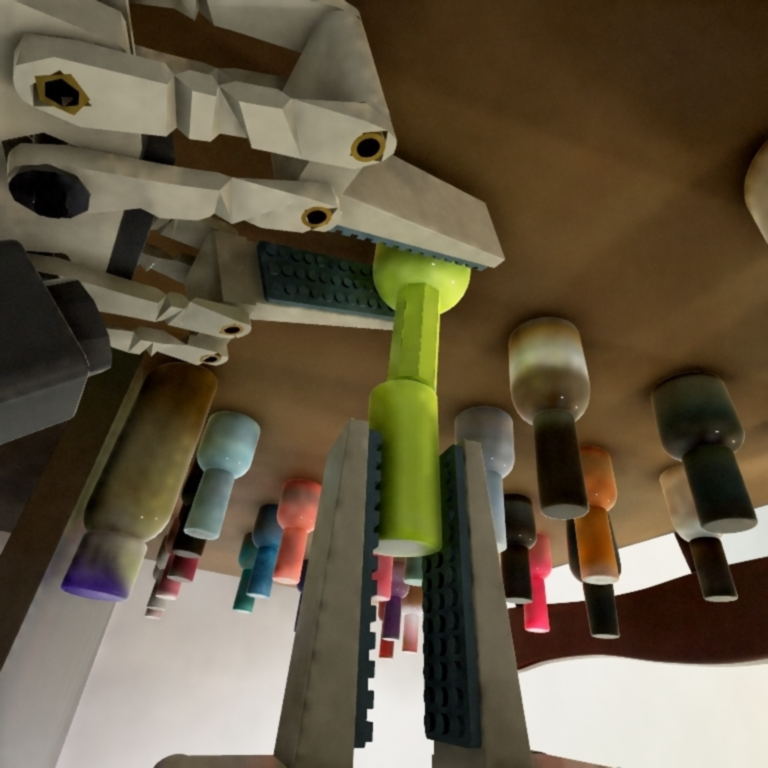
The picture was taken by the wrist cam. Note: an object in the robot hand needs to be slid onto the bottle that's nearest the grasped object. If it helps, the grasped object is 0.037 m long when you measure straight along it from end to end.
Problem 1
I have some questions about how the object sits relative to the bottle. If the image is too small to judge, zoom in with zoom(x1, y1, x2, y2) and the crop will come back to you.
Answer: zoom(300, 270, 610, 580)
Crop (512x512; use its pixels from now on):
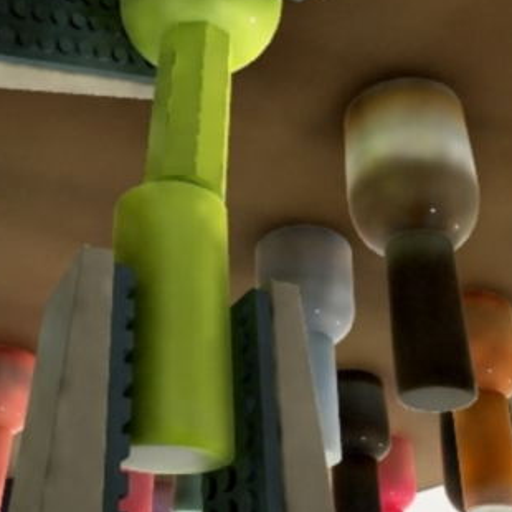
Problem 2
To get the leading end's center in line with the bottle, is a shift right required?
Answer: yes
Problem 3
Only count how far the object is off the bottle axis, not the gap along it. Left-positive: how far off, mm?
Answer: 1.9 mm
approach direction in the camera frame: [0.09, -0.81, 0.57]
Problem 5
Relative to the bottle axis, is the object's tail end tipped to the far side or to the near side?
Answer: far side
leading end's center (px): (170, 208)
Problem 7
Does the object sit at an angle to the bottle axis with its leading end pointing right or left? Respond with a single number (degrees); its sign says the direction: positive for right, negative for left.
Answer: -3
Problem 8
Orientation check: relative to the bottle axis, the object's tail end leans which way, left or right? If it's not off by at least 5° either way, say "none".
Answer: none
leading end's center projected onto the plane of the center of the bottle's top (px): (171, 191)
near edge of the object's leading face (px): (172, 178)
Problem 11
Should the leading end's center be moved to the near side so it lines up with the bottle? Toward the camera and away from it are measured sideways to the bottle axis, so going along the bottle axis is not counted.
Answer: no
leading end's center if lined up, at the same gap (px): (182, 215)
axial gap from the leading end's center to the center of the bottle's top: 3.1 mm
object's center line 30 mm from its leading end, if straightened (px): (153, 402)
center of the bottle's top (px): (183, 198)
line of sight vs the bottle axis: 56°
